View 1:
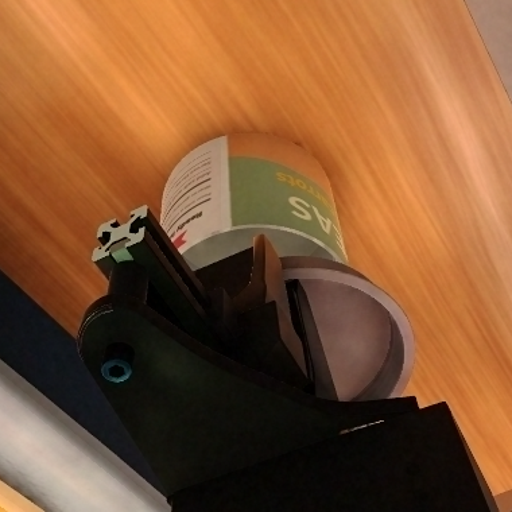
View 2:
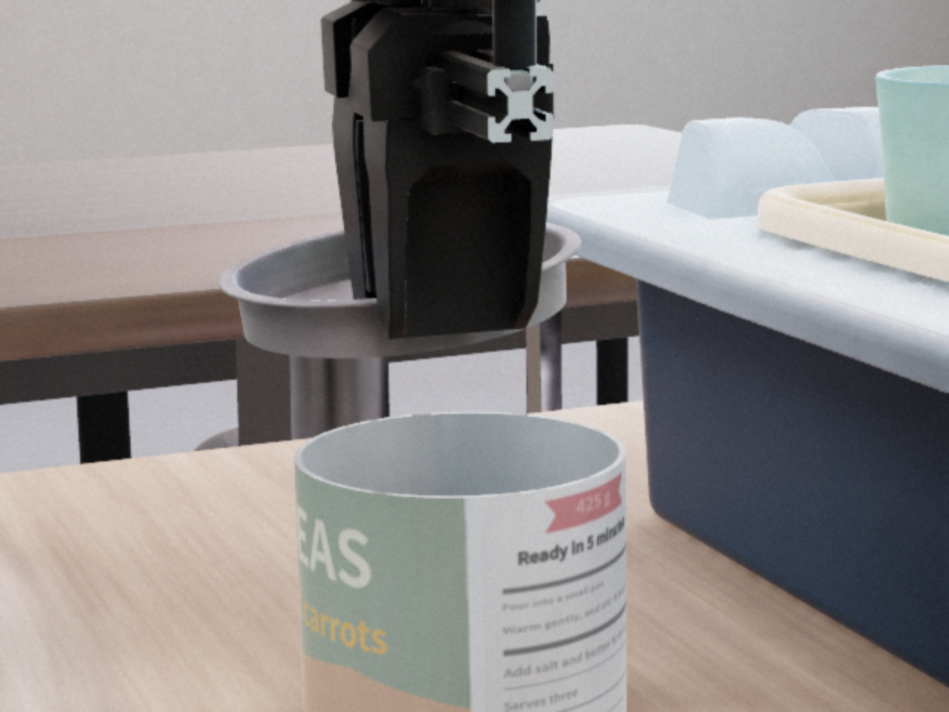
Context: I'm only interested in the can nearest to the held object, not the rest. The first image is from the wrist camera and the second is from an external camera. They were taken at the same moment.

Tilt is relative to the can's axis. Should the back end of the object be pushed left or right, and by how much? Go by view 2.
Right, 5°

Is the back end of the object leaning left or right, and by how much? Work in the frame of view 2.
Left, 5°

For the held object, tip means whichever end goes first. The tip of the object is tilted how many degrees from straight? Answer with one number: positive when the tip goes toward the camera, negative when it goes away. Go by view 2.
-2°

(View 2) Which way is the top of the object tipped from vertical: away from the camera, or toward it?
toward

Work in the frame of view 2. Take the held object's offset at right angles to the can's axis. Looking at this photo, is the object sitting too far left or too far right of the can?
It's sitting too far left.

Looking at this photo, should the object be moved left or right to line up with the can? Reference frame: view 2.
It should be moved right.

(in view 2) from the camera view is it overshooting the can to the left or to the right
to the left

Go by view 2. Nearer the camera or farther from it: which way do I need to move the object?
Farther from it.

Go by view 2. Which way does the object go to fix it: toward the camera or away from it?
Away from the camera, 9.4 mm.
